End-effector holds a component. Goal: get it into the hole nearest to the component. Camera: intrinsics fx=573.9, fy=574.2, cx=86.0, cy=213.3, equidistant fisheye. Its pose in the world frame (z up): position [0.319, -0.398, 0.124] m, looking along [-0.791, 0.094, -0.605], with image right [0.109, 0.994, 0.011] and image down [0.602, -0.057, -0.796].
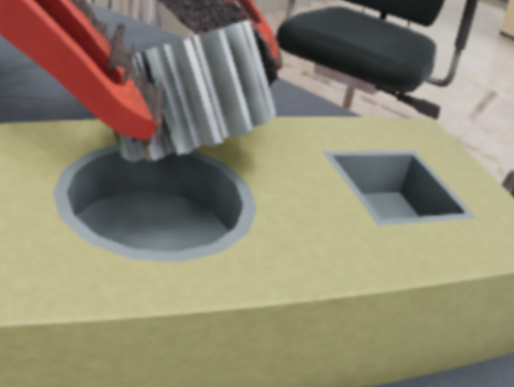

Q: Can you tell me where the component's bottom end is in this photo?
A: [198, 134]

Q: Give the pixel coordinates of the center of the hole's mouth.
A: [155, 193]

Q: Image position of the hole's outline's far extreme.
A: [163, 149]

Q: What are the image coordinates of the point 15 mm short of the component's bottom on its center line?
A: [182, 80]

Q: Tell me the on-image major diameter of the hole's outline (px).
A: 176 px

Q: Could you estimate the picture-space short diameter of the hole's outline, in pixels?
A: 101 px

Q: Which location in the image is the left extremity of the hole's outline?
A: [69, 183]

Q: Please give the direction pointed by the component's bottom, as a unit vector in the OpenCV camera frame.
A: [0.32, 0.92, 0.24]

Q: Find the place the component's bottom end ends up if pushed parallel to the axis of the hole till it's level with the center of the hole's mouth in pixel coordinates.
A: [194, 170]

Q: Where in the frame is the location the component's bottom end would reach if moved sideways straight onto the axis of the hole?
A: [159, 156]

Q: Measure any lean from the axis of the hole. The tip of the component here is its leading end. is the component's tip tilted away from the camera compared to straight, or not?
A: no

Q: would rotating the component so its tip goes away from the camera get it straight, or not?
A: yes

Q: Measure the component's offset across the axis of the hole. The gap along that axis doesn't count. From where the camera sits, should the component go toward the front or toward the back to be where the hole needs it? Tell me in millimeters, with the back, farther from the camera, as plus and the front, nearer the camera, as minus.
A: -13.2 mm

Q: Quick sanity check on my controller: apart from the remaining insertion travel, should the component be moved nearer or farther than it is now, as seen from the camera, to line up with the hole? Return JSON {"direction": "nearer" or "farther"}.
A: {"direction": "nearer"}

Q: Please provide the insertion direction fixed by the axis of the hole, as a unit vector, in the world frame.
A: [0.00, 0.00, -1.00]

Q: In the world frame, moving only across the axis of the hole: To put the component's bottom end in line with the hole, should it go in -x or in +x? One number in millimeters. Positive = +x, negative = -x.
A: 9.8

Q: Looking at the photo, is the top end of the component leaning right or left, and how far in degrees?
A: Left, 23.2°

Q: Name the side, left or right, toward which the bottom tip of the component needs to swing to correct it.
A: left

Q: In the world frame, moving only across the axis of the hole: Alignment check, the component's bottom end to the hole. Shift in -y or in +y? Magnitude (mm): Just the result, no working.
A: -y, 12.9 mm

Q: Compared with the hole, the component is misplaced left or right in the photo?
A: Right
